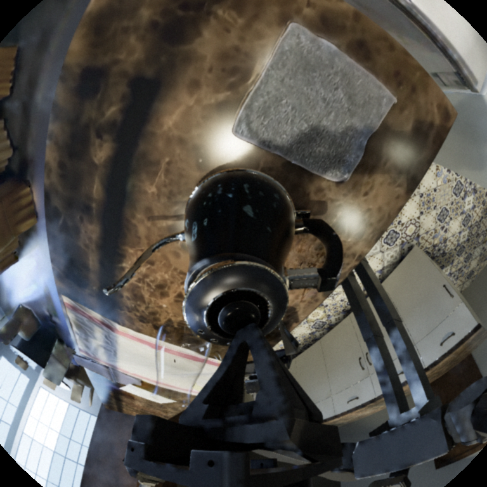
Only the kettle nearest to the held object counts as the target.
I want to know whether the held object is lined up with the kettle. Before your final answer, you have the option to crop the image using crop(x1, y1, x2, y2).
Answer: crop(120, 170, 330, 380)
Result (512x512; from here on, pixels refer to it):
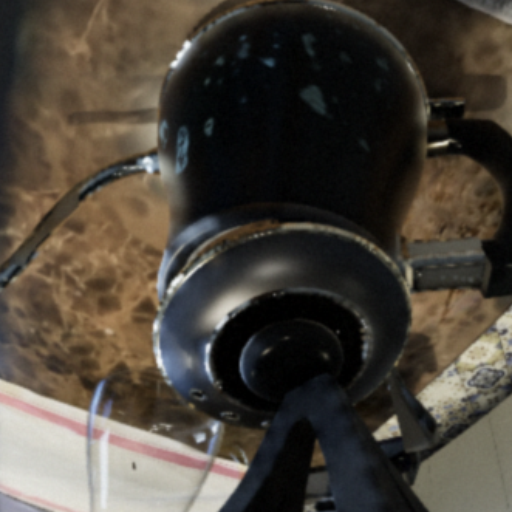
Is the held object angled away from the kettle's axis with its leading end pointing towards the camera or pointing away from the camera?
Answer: away
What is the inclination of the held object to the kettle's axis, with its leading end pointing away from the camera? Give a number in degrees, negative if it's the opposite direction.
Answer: 12
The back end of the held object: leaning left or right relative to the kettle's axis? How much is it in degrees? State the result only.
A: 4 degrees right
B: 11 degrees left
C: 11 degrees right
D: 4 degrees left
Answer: C
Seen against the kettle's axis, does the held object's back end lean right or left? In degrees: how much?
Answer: 11 degrees right
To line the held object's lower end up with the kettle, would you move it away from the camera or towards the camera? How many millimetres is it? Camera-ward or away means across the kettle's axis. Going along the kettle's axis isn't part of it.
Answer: 17.5 mm away
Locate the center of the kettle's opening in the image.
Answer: [278, 310]
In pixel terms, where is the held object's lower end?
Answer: [279, 313]
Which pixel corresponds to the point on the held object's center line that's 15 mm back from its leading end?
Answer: [287, 343]
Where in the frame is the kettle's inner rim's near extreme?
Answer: [285, 219]
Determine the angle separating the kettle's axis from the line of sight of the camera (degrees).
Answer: 47
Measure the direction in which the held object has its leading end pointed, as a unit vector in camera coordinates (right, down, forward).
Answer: [-0.18, -0.38, 0.91]
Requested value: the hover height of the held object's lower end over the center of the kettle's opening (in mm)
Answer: 17.8
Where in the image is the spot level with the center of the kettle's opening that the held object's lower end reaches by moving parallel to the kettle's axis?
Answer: [282, 276]
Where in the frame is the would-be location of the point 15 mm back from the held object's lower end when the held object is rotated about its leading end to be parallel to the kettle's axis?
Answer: [276, 349]
